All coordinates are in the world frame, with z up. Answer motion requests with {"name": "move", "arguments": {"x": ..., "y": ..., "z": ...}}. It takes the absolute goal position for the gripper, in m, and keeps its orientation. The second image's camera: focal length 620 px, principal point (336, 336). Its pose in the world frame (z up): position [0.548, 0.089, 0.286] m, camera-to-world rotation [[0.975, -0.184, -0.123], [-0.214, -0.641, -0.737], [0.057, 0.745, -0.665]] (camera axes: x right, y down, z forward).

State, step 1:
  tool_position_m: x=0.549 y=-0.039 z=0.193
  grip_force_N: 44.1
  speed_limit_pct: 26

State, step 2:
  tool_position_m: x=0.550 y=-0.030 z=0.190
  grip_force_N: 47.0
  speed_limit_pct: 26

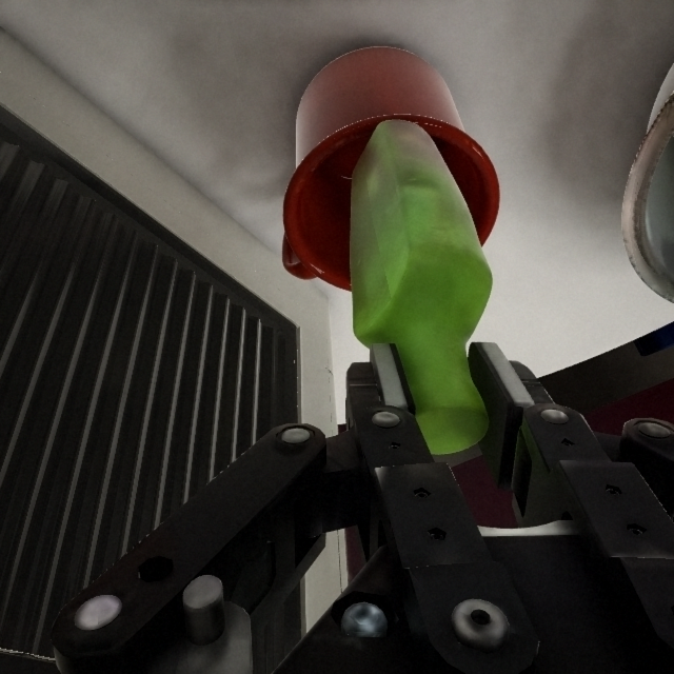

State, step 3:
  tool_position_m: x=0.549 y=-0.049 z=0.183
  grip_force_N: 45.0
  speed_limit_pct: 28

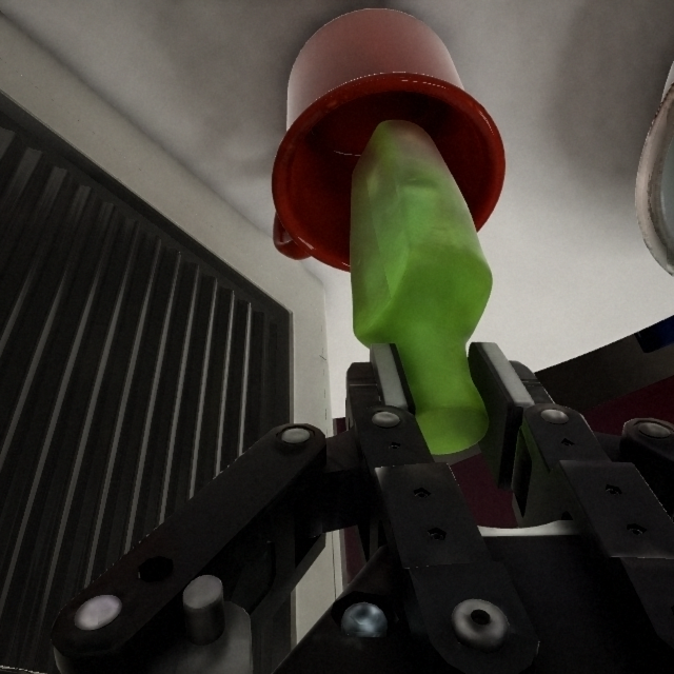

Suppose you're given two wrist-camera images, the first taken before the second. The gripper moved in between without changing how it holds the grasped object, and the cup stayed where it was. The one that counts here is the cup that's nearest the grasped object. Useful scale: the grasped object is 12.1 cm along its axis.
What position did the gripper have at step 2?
x=0.550 y=-0.030 z=0.190
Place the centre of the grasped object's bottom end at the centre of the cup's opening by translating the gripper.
{"name": "move", "arguments": {"x": 0.546, "y": -0.064, "z": 0.181}}
